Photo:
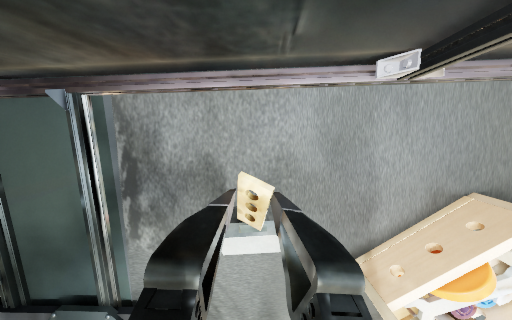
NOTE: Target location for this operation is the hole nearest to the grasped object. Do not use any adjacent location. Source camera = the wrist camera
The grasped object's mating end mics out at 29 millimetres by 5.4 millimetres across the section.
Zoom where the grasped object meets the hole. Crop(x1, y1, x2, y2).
crop(190, 150, 310, 270)
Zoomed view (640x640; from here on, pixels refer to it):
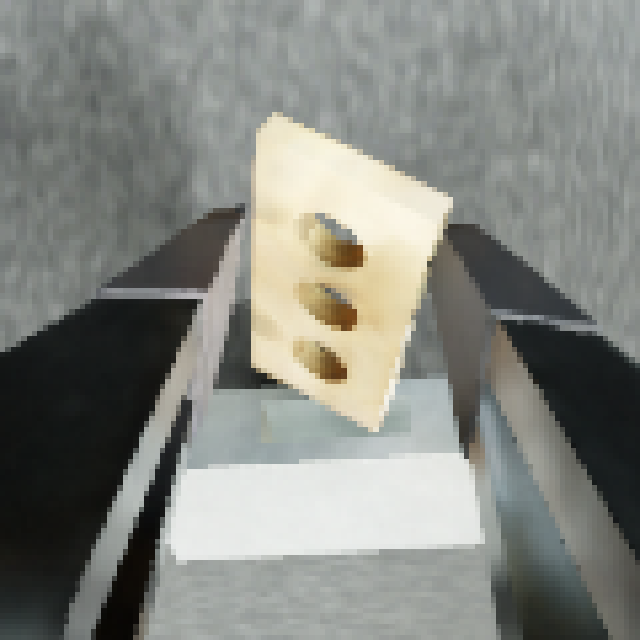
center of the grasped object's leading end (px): (317, 386)
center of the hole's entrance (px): (334, 417)
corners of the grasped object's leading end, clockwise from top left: (264, 342), (386, 409), (375, 433), (250, 363)
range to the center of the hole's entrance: 21.7 cm
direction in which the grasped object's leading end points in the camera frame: [-0.10, 0.71, 0.70]
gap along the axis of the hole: 24 mm
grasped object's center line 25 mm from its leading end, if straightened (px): (302, 316)
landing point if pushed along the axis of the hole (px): (330, 441)
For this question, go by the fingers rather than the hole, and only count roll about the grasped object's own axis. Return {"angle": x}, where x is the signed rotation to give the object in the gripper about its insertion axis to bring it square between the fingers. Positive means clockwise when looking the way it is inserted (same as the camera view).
{"angle": -25}
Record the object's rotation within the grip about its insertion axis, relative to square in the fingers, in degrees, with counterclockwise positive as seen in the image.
-25°
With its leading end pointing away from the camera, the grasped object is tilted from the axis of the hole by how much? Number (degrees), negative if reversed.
6
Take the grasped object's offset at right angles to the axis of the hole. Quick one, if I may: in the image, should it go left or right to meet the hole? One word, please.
right
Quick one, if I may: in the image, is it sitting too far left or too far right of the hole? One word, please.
left
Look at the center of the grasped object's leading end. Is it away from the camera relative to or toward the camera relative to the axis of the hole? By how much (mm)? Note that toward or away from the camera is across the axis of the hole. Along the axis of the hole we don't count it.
5 mm toward
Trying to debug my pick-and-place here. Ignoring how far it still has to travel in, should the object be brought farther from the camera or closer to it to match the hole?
Farther
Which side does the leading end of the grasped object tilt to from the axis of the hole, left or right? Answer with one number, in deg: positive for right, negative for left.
-10
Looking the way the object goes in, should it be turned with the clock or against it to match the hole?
Against it
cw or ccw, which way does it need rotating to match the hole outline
ccw
